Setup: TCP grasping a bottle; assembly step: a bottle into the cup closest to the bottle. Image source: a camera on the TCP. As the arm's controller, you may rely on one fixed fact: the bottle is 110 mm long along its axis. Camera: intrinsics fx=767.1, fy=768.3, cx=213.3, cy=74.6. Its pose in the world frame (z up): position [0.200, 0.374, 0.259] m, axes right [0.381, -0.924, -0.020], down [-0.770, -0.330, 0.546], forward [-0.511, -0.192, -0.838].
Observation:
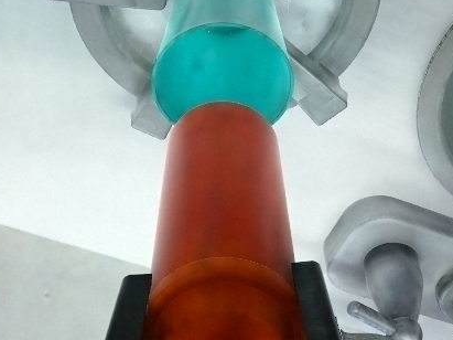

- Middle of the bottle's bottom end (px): [223, 148]
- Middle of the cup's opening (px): [222, 85]
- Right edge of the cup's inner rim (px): [290, 87]
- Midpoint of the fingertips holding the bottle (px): [223, 303]
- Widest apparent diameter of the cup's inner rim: 135 px
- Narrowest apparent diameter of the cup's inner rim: 112 px
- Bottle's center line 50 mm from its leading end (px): [219, 250]
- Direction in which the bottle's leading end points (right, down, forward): [0.03, -0.44, 0.90]
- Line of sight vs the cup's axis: 34 degrees
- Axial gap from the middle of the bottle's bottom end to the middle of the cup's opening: 2.62 cm
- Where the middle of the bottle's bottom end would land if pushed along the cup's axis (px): [223, 100]
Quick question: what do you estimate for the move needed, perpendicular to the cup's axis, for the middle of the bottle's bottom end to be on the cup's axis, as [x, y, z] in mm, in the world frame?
[5.4, 2.7, 0.0]
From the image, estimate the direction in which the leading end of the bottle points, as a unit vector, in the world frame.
[-0.11, -0.06, -0.99]
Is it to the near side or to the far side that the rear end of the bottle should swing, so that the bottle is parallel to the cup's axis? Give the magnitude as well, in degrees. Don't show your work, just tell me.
Far side, 7 degrees
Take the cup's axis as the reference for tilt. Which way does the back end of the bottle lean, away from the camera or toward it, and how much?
Toward the camera, 7 degrees.
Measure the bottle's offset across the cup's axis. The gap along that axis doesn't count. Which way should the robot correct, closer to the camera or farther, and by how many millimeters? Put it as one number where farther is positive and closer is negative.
-6.0 mm
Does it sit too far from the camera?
Yes.
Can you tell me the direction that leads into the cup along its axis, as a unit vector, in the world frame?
[0.00, 0.00, -1.00]
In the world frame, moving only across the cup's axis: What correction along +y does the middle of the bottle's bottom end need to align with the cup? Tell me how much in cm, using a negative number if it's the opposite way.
0.27
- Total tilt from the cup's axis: 7 degrees
